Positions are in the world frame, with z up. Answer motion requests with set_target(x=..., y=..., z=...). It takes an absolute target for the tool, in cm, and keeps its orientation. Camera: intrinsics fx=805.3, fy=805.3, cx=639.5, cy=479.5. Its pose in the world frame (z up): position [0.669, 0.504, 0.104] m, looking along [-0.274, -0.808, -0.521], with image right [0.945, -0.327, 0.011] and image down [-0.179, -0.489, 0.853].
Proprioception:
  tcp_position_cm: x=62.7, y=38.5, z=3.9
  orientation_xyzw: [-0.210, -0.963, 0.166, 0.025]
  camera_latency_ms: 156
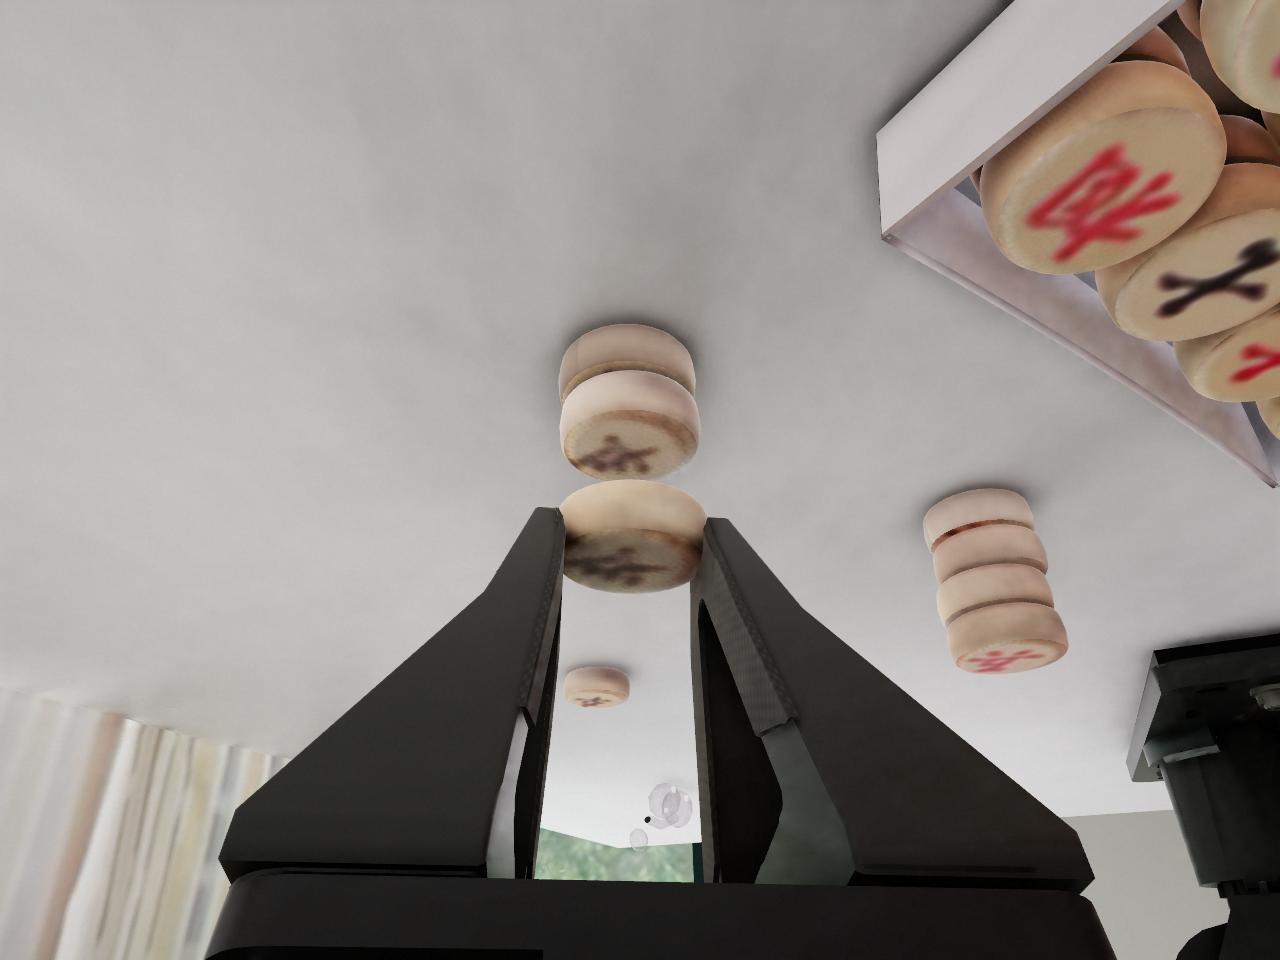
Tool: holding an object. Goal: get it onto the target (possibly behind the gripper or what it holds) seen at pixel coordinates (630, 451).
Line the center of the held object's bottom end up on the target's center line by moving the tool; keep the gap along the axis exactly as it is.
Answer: set_target(x=62.6, y=38.1, z=3.9)
